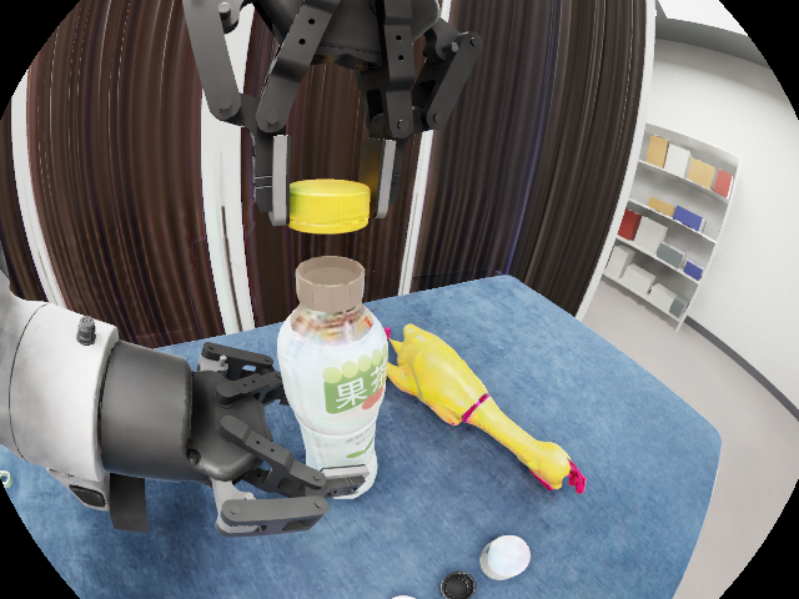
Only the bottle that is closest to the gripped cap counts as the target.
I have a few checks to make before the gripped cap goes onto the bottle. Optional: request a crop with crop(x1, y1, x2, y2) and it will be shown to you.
crop(250, 170, 400, 320)
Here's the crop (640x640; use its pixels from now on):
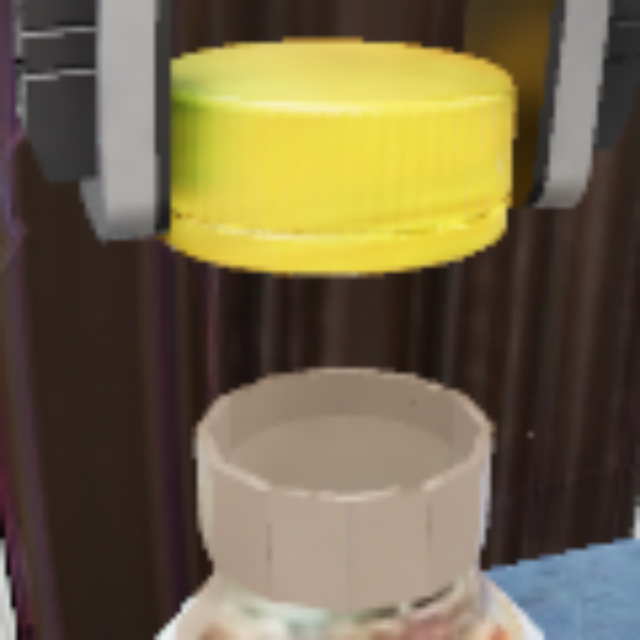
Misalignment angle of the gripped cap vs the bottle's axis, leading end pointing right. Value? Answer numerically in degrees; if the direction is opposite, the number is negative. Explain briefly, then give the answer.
Leading end at (327, 217)
10 mm back along its center line: (330, 129)
If it were straight, that would be at (330, 129)
The difference has a component of 0.3 px left
At about 9.33 px/mm, that's 0.3 / 9.33 = 0.0 mm
Its tail end leans asin(0.0 / 10) = 0° that way
Final answer: 0
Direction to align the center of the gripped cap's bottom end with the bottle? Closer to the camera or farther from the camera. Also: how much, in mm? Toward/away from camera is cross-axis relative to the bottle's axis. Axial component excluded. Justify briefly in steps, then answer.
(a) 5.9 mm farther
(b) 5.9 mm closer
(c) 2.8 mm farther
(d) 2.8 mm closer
Leading end at (327, 217), bottle at (345, 427)
Gap along the axis ≈ 22.7 mm
Pushed straight on, it lands at (324, 404)
Its miss has a component of 22.5 px farther from the camera
Scale that way ≈ 3.8 px/mm
Offset = 22.5 / 3.8 = 5.9 mm
Final answer: b
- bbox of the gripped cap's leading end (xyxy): [149, 172, 505, 277]
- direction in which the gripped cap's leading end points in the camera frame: [-0.11, 0.85, 0.51]
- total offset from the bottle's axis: 6.4 mm
